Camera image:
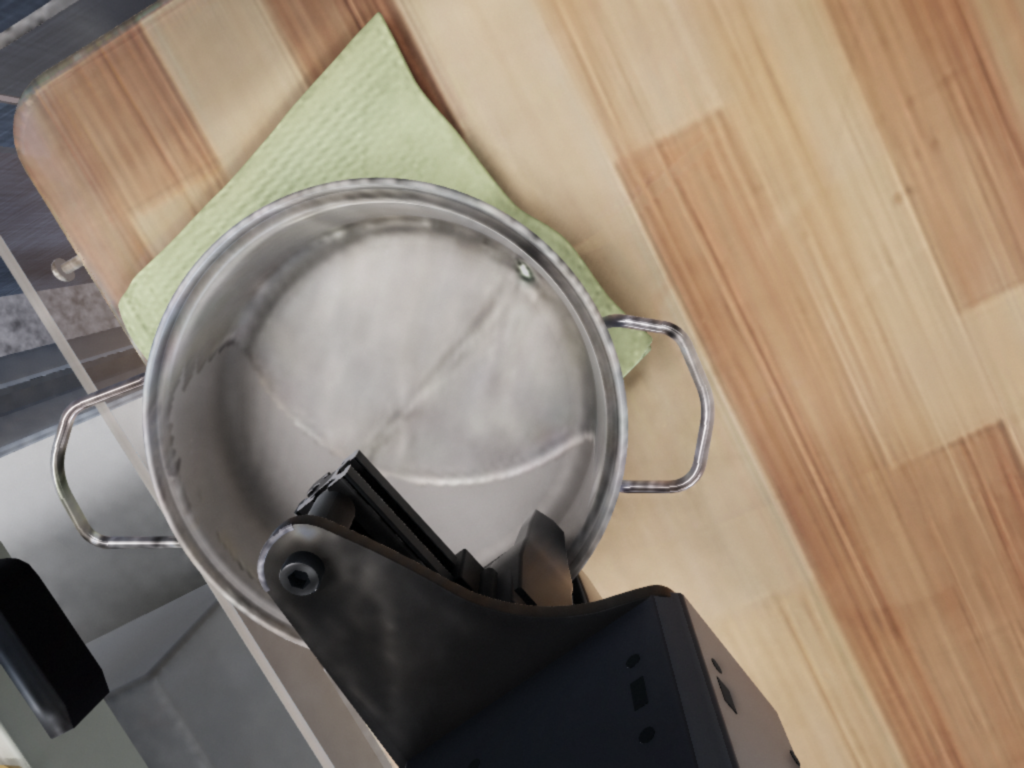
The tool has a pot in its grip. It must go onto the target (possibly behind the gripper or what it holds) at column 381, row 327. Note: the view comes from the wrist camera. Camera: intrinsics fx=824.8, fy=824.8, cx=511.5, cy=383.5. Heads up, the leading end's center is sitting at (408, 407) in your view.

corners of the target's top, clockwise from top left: (374, 11), (678, 340), (383, 600), (97, 316)
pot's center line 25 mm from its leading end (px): (385, 425)
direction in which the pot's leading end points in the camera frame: [0.07, -0.12, 0.99]
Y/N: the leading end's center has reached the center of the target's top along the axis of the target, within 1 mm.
no
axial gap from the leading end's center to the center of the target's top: 25.2 mm
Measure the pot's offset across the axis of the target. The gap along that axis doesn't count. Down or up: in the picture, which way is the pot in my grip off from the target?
down
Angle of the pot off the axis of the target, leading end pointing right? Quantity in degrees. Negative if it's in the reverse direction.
-1
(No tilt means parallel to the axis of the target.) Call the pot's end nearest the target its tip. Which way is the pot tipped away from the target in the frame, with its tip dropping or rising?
dropping
